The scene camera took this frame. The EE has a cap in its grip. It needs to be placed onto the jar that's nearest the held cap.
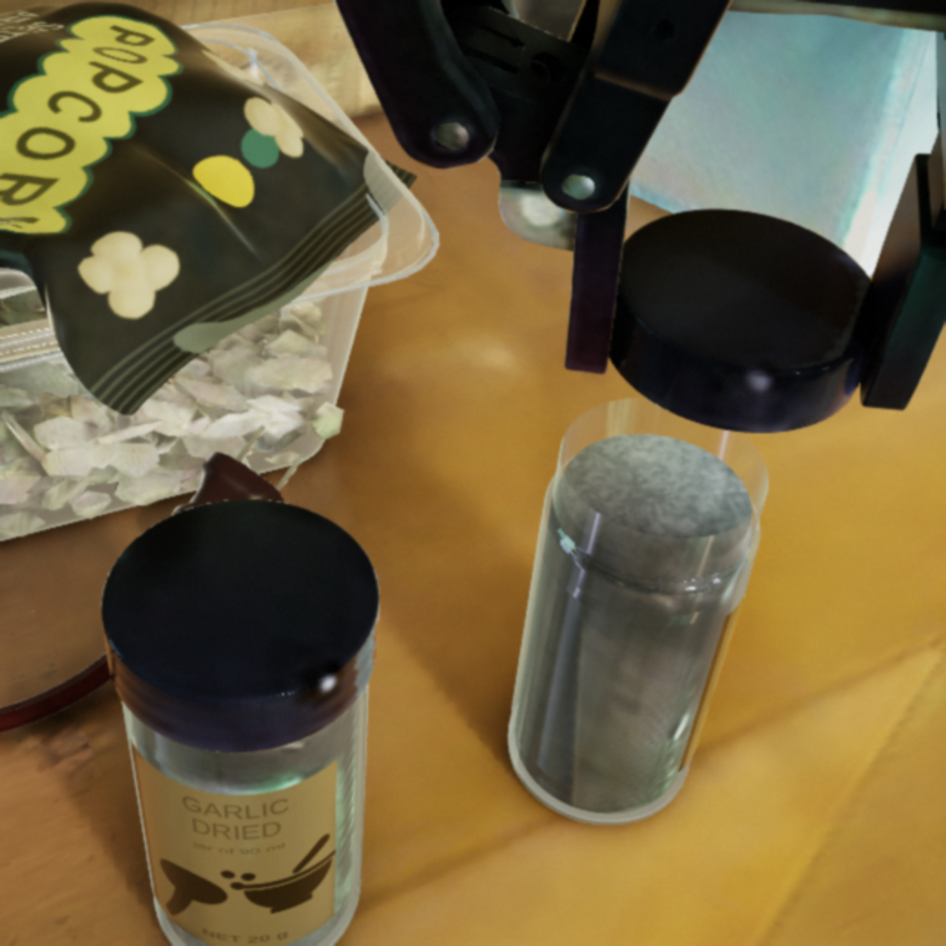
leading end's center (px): (730,344)
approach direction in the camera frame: [-0.08, 0.74, 0.67]
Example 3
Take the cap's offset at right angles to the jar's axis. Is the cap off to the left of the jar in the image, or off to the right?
It's off to the right.
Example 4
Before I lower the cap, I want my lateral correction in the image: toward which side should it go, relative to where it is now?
The left.
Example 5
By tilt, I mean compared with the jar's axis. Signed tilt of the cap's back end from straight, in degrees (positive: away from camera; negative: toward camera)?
-3°
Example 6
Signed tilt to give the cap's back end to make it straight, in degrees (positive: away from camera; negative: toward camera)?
+3°
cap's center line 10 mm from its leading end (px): (743,298)
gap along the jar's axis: 0.0378 m
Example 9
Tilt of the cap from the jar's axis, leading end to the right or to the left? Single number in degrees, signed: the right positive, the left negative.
-1
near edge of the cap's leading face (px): (711,428)
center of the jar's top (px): (656,496)
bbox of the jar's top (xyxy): [561, 434, 751, 566]
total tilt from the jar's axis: 3°
